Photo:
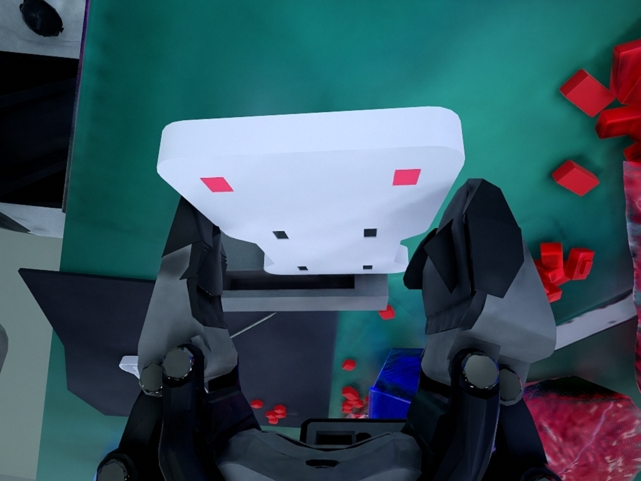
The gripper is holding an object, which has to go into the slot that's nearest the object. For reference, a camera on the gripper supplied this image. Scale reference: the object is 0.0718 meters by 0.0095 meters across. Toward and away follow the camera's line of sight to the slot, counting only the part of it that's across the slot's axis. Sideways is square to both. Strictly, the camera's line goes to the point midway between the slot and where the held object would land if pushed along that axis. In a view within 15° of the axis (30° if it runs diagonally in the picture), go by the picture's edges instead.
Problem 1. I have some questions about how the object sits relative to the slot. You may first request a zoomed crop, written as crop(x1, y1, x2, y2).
crop(130, 0, 530, 400)
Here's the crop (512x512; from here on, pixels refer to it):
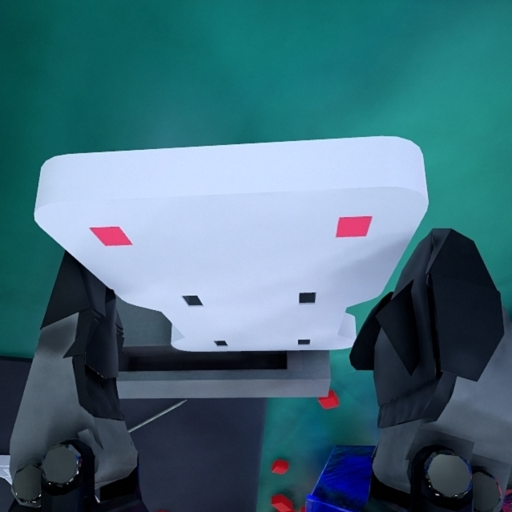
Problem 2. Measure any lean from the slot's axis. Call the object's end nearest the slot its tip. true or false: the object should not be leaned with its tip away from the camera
true
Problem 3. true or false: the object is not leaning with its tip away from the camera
false
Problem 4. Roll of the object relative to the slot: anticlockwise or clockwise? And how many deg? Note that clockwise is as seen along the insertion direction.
0.0°
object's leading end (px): (264, 339)
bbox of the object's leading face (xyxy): [187, 326, 343, 351]
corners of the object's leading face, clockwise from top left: (188, 329), (342, 326), (343, 349), (187, 351)
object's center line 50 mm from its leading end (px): (254, 302)
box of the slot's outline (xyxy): [114, 343, 287, 371]
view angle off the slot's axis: 21.0°
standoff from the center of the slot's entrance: 0.002 m
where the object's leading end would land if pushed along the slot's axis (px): (264, 341)
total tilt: 5.9°
